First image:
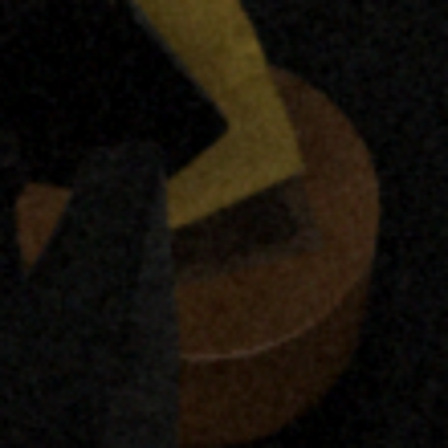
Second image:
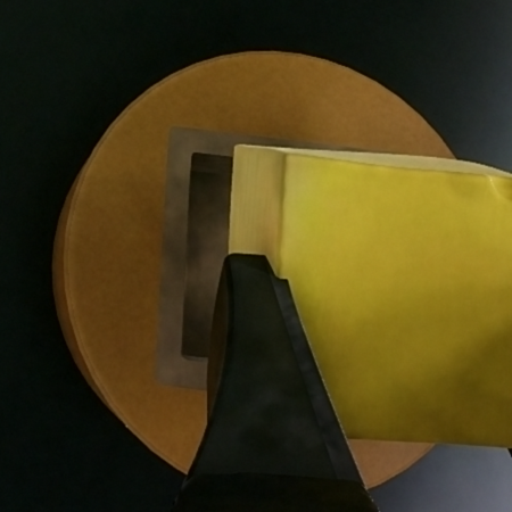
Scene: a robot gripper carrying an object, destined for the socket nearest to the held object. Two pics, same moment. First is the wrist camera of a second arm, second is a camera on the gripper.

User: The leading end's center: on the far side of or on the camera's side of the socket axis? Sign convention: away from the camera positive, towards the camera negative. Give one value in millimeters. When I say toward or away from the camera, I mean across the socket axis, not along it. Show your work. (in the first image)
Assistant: The first image: leading end at (204, 146), socket at (198, 188)
The second image: leading end at (331, 255), socket at (284, 262)
Let g be the gap along the axis, d the offset away from the first image's camera, and s the offset to the right in the first image
s ≈ 1.2 mm
In the first image it looks 8.7 mm out along the axis: 0.58 g + 0.81 d = 8.7
In the second image it looks 7.7 mm out along the axis: 0.32 g - 0.83 d + 0.47 s = 7.7
Solving: g = 17.6 mm, d = -1.8 mm
So: -1.8
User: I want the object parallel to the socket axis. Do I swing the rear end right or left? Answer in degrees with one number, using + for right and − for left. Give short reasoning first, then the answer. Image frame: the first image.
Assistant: Leading end at (204, 146)
10 mm back along its center line: (193, 116)
If it were straight, that would be at (205, 116)
The difference has a component of 11.8 px left
At about 4.77 px/mm, that's 11.8 / 4.77 = 2.5 mm
Its rear end leans asin(2.5 / 10) = 14° that way, so its leading end points right
So: 14
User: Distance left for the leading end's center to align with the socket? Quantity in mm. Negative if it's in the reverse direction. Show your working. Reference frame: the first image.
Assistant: Leading end at (204, 146), socket at (198, 188)
Gap along the axis ≈ 17.5 mm
Pushed straight in, it lands at (203, 195)
Its miss has a component of 5.5 px right
Scale that way ≈ 4.48 px/mm
Offset = 5.5 / 4.48 = 1.2 mm
So: 1.2
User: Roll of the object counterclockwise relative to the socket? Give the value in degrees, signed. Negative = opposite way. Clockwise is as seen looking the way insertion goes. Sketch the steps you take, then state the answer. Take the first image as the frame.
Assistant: Across its leading end, its midline runs from (130, 179) to (278, 113)
Matched to the socket, that would run from (129, 177) to (278, 115)
So it's rolled about 2° counterclockwise
So: 2
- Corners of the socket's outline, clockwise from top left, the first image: (97, 144), (251, 107), (305, 234), (138, 279)
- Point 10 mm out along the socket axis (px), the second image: (302, 259)
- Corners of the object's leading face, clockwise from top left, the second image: (233, 144), (440, 155), (431, 367), (222, 355)
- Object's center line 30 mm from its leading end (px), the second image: (398, 298)
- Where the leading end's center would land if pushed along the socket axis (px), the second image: (295, 259)
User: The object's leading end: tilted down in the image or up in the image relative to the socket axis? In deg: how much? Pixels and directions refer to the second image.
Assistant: Up, 12 degrees
